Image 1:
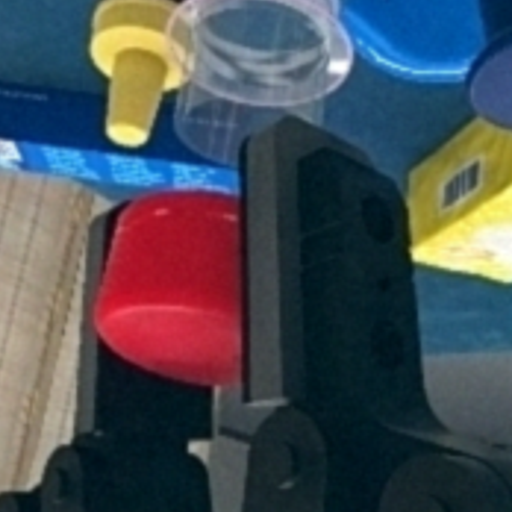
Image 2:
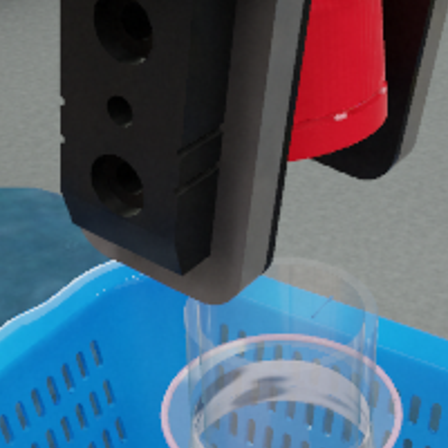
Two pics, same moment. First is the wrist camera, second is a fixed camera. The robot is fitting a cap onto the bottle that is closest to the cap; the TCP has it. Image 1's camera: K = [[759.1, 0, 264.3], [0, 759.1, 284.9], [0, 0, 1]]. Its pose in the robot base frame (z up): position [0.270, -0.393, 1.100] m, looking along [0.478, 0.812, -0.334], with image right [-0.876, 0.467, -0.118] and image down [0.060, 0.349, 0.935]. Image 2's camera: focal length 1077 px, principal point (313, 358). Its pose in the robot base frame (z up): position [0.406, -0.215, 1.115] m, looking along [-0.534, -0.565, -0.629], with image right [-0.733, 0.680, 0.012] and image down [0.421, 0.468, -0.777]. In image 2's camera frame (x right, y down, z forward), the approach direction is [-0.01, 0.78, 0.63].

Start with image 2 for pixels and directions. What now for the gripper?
Swing the cap's rear end 4.0° right and 7.6° toward the camera, pivoting on its leading end. Move the cap 2.5 mm right and 6.0 mm toward the camera. Then slide it straight on.

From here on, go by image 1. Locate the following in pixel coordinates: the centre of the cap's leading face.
(218, 248)

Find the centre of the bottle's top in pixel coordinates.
(246, 134)

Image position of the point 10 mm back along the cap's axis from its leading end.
(205, 307)

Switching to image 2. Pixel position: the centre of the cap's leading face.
(257, 119)

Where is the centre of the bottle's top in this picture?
(281, 310)

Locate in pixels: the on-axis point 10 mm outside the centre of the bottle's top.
(280, 244)

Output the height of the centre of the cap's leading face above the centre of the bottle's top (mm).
23.8

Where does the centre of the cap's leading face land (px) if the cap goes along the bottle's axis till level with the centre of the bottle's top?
(261, 283)

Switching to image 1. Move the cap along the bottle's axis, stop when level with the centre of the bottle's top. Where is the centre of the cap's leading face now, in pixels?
(238, 113)
